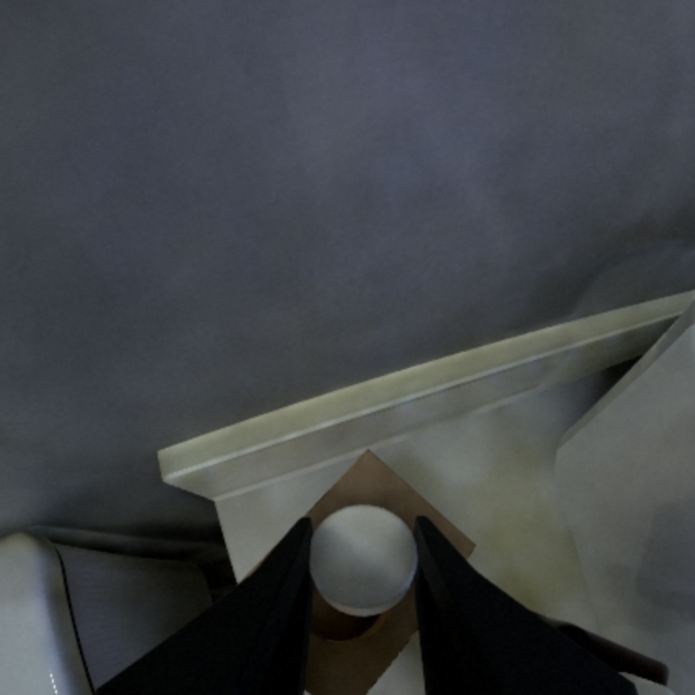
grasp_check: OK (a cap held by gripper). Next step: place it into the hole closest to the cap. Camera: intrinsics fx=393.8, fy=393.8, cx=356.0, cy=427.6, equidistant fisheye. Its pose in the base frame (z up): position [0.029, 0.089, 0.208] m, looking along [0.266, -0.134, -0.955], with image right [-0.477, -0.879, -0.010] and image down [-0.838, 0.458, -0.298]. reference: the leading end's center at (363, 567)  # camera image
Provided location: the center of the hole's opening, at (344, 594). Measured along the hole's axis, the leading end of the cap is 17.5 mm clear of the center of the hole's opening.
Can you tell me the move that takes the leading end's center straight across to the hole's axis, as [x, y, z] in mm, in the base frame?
[-6.2, 5.2, 1.6]
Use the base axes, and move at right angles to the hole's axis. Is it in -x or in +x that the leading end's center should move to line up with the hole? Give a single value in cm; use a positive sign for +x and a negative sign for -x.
-0.62
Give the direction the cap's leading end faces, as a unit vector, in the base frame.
[-0.27, 0.13, -0.95]
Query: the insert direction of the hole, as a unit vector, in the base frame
[0.00, 0.29, -0.96]
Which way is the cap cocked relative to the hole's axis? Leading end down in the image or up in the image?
down
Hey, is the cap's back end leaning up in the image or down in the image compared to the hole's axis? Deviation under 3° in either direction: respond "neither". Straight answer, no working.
up
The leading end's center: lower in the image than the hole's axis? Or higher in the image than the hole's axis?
higher
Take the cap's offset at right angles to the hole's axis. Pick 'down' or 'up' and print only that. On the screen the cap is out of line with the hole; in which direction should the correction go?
down
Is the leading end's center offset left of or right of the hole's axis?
right
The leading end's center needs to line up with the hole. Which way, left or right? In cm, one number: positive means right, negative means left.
-0.17
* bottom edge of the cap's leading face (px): (363, 616)
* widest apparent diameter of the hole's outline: 98 px
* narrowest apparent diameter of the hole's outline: 96 px
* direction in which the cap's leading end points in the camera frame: [0.02, 0.57, 0.82]
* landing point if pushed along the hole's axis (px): (349, 571)
